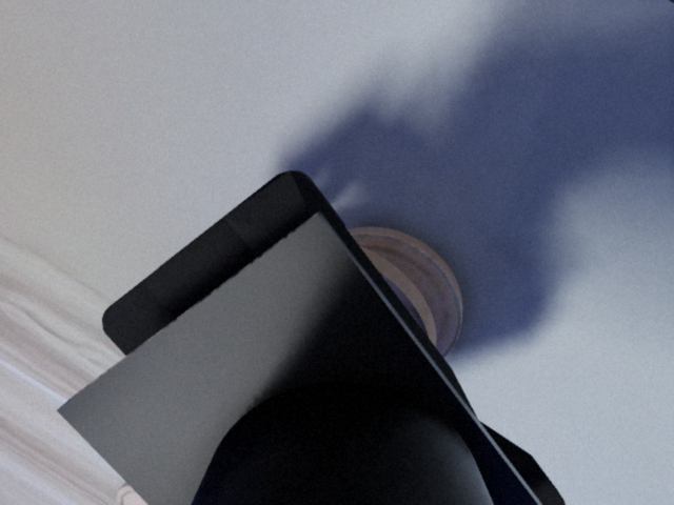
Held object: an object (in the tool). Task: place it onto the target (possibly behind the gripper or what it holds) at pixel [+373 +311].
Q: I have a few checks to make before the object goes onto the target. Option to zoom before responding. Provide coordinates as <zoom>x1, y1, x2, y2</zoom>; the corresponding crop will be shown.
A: <zoom>170, 70, 550, 450</zoom>
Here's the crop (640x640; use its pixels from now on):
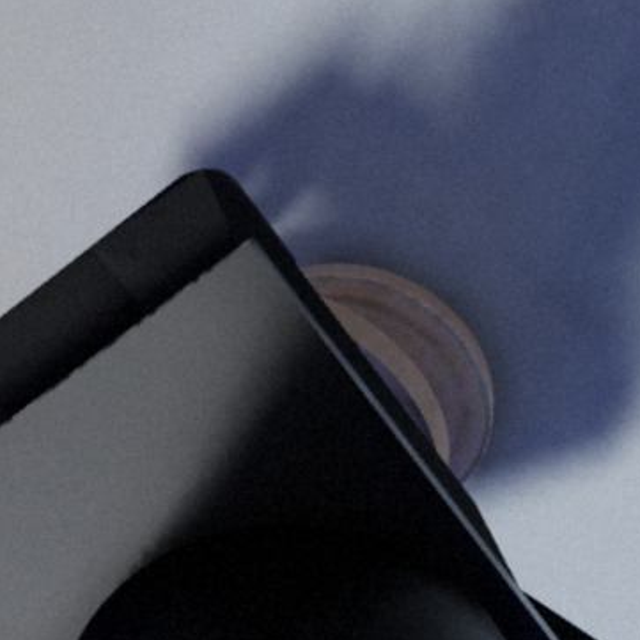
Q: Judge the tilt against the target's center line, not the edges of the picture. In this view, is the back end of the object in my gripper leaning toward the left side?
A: Yes
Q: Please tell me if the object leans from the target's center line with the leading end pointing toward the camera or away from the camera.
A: Toward
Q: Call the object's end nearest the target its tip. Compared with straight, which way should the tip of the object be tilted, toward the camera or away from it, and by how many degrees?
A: Away from the camera, 11°
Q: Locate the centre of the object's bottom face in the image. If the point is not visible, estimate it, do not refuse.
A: (303, 413)
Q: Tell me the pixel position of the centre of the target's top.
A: (343, 406)
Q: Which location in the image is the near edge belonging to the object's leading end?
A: (345, 304)
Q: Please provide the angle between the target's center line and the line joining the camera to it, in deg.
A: 35 deg
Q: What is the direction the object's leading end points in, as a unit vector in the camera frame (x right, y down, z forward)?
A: [0.46, -0.51, 0.73]
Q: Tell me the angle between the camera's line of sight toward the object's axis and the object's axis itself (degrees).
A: 49 deg
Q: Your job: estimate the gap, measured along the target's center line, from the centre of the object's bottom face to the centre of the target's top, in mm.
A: 10 mm
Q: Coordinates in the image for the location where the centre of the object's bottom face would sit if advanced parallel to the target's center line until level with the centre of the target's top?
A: (313, 393)
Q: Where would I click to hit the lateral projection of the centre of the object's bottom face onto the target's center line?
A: (334, 426)
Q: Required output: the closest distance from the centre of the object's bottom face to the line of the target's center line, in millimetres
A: 9 mm
